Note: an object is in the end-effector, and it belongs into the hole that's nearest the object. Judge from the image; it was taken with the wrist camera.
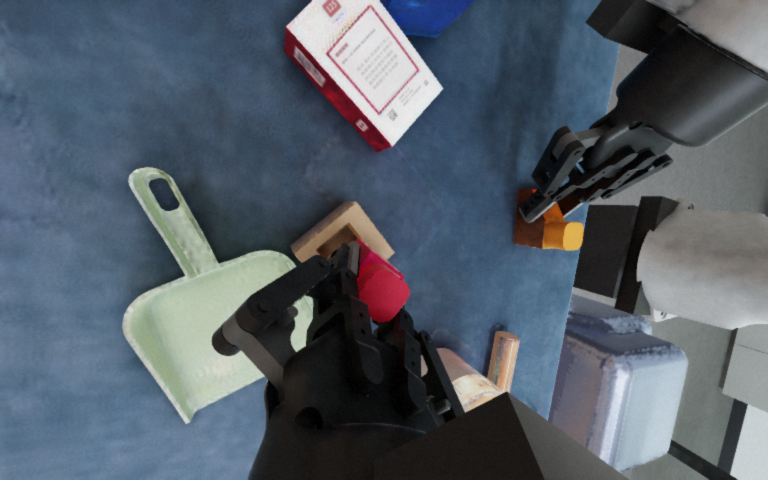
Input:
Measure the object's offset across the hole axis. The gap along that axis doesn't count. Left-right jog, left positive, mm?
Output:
9.9 mm

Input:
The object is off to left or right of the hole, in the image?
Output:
Right

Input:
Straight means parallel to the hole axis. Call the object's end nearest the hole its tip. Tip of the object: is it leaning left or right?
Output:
Right.

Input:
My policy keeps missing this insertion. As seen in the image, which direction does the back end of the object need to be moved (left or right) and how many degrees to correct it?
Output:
Right, 4 degrees

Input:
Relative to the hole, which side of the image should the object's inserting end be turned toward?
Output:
Left

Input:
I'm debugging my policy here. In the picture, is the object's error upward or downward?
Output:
Downward

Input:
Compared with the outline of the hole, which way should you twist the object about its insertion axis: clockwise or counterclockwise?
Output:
Twist it clockwise.

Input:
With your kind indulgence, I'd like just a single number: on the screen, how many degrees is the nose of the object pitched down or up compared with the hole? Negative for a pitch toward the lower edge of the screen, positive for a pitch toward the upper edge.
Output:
+5°

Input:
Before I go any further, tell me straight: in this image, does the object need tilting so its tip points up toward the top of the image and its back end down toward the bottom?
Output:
No

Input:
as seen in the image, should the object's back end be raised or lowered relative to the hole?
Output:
it should be raised.
